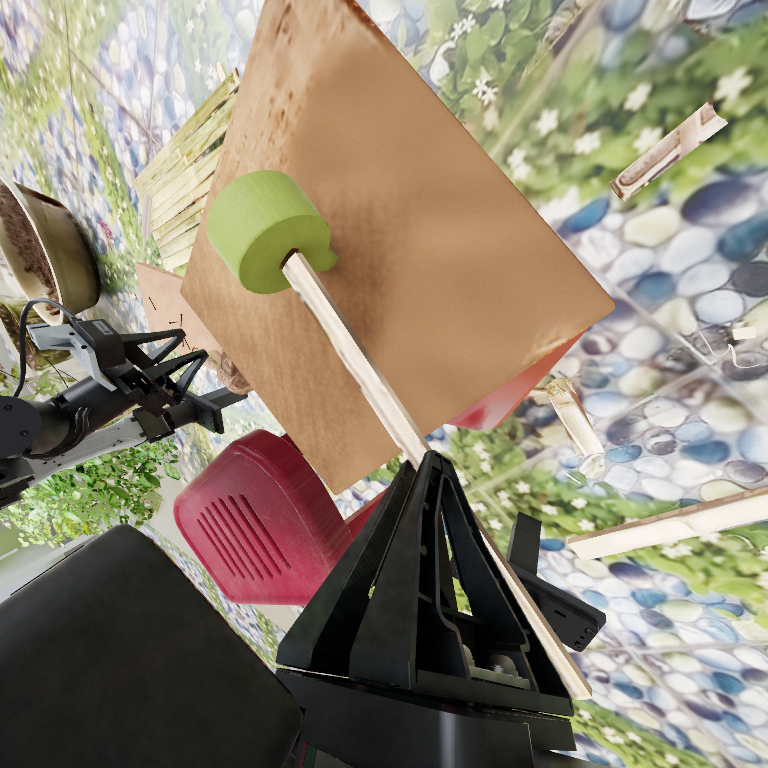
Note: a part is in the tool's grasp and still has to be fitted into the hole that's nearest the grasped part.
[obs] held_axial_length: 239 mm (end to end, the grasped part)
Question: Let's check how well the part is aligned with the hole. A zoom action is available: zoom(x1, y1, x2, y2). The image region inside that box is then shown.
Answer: zoom(220, 210, 340, 330)
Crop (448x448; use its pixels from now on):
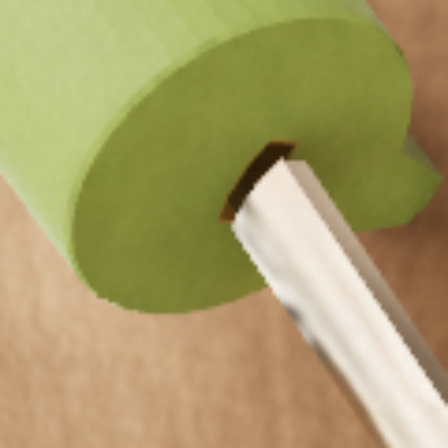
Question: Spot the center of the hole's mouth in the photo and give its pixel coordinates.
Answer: [254, 182]
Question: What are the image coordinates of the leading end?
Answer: [264, 195]
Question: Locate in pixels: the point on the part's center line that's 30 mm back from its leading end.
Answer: [390, 384]
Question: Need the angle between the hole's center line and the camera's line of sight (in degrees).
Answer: 59 degrees
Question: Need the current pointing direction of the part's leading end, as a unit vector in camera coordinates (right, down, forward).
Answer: [-0.55, -0.83, 0.04]
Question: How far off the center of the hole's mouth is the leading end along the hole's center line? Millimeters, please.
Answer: 2 mm
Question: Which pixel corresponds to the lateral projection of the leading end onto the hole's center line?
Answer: [264, 195]
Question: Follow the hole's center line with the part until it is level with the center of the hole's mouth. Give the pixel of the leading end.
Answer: [254, 182]
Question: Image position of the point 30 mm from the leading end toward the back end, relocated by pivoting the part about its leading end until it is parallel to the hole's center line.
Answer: [400, 376]
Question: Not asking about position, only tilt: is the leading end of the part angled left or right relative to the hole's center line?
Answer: Right
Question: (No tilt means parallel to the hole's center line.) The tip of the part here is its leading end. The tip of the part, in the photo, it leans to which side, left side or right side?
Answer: right
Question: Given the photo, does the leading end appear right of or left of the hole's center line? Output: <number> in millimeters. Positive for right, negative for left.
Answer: 0
